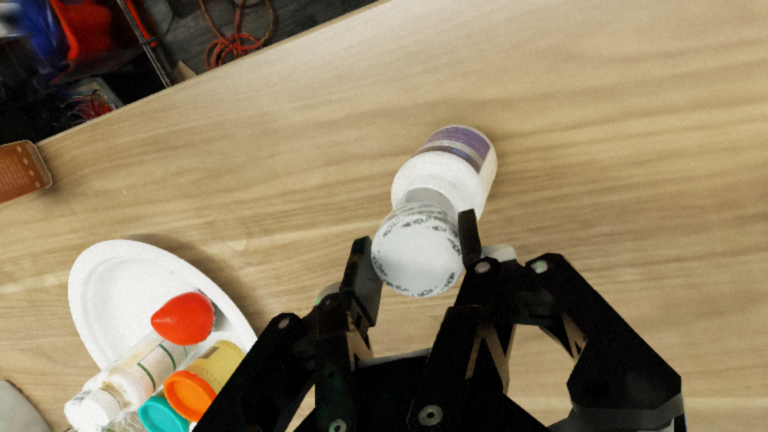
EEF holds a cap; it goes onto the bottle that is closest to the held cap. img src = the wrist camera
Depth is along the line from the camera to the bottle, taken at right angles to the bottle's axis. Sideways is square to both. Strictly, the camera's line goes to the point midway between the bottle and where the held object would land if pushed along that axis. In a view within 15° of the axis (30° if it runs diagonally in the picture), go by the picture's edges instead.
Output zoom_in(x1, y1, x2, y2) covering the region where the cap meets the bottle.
zoom_in(380, 160, 550, 330)
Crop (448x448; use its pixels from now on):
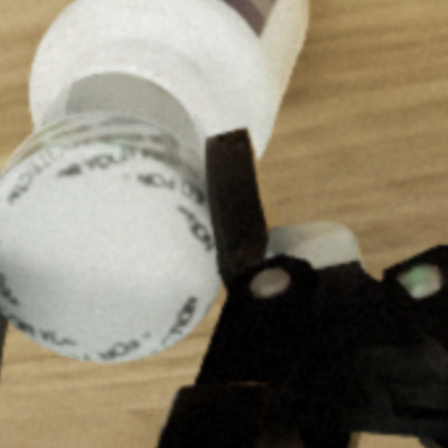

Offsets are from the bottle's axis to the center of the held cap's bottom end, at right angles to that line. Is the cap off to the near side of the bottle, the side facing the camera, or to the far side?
far

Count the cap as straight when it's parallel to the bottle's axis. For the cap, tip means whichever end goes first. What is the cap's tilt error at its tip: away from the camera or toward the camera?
The tip is off by 6° away from the camera.

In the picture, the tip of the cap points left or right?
left

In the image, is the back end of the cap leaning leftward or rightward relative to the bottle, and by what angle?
Rightward, 6°
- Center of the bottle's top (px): (119, 149)
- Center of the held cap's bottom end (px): (108, 214)
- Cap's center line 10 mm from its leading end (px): (101, 239)
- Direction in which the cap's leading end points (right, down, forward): [0.18, -0.37, 0.91]
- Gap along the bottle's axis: 4.0 mm
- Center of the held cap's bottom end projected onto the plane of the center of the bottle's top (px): (113, 203)
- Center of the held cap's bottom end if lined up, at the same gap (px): (113, 158)
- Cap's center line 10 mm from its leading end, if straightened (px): (92, 241)
